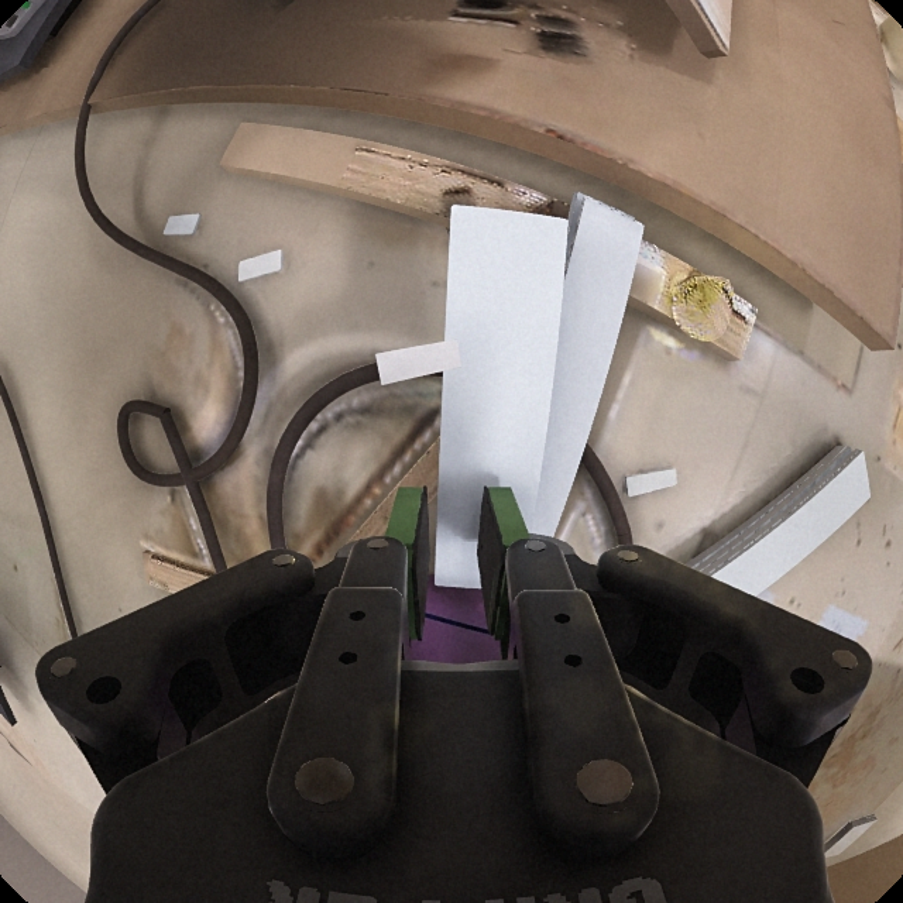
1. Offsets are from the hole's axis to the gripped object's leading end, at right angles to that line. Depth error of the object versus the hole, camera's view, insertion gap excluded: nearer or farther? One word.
farther

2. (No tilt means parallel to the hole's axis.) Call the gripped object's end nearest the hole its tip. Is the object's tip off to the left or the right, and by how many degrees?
The right, 13°

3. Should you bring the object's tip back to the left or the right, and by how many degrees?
The left, 13°

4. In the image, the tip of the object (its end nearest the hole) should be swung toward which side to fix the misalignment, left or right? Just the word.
left

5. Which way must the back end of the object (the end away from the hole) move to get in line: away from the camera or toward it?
Away from the camera
